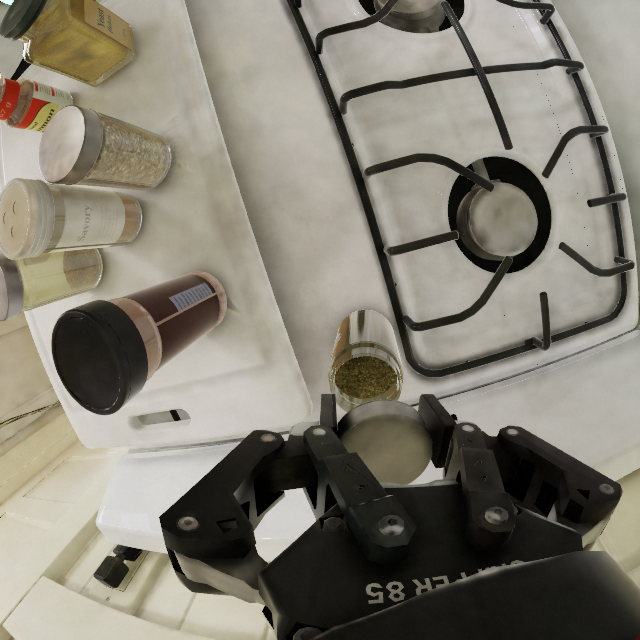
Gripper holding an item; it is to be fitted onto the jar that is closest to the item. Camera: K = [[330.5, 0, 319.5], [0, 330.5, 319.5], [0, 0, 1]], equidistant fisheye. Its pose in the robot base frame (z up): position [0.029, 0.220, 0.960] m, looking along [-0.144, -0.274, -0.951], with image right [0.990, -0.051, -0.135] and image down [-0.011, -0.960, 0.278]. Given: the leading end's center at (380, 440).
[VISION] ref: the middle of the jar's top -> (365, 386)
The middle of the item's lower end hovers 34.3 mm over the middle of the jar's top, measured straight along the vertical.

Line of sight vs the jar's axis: 28°
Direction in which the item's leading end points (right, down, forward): [0.03, -0.24, 0.97]
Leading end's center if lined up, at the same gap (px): (364, 421)
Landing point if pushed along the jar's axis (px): (378, 404)
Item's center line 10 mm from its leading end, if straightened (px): (380, 453)

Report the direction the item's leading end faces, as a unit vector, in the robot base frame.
[-0.10, -0.04, -0.99]

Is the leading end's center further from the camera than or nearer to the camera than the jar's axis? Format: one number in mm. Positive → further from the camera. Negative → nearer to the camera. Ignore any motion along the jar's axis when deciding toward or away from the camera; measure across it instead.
+11.3

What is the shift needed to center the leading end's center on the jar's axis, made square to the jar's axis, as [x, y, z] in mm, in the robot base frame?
[-7.5, 11.1, 0.0]

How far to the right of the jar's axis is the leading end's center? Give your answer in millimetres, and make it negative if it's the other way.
+7.2

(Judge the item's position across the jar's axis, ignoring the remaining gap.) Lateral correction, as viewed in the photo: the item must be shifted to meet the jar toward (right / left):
Left

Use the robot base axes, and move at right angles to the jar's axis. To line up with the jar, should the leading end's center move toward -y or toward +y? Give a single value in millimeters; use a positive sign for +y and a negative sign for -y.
+11.1

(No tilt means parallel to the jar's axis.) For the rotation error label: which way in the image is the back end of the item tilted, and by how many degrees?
Right, 6°
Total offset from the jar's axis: 13.4 mm
